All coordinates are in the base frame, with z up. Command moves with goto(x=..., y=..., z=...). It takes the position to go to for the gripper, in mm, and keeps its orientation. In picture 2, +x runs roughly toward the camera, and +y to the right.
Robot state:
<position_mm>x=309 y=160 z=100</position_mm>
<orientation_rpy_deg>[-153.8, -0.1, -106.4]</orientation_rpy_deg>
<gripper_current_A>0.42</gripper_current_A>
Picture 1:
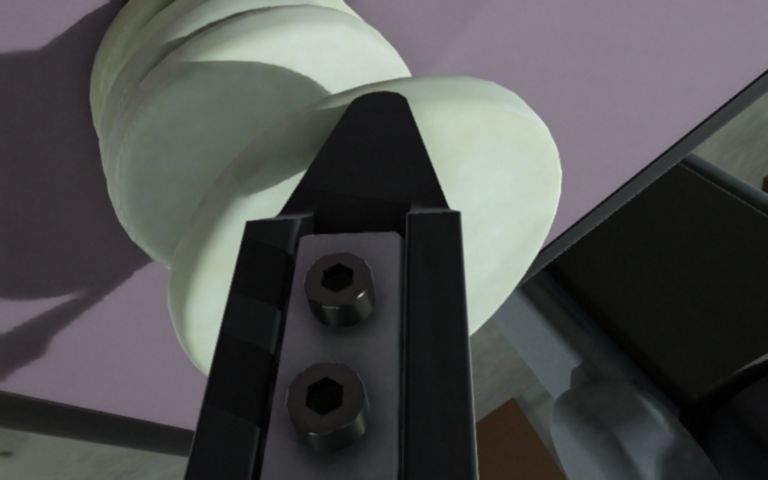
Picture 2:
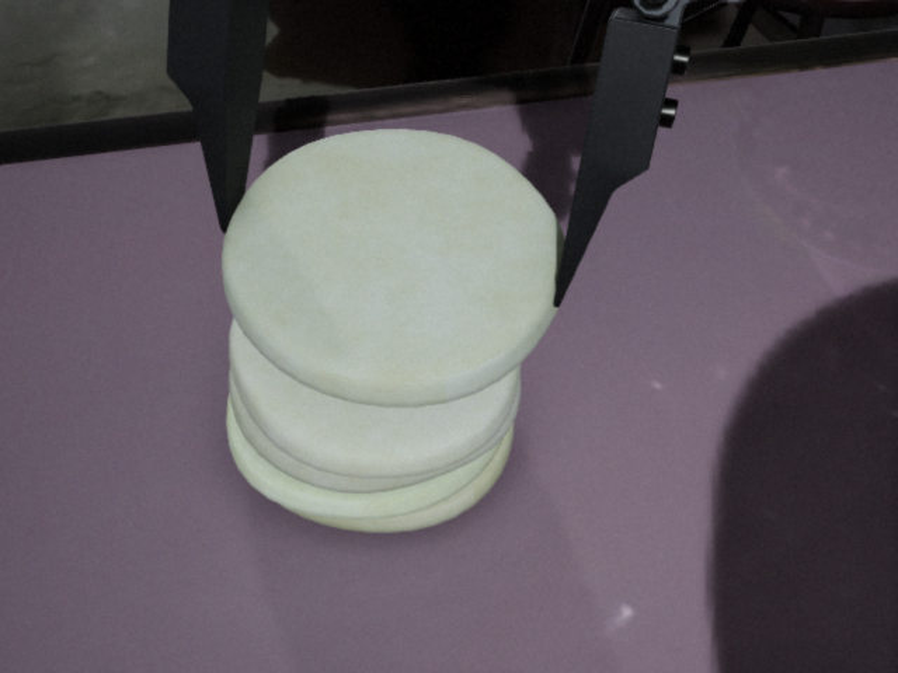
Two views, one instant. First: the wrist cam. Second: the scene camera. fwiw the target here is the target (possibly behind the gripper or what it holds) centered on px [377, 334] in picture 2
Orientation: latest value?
[-153.8, -0.1, -106.4]
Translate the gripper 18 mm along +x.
goto(x=327, y=160, z=100)
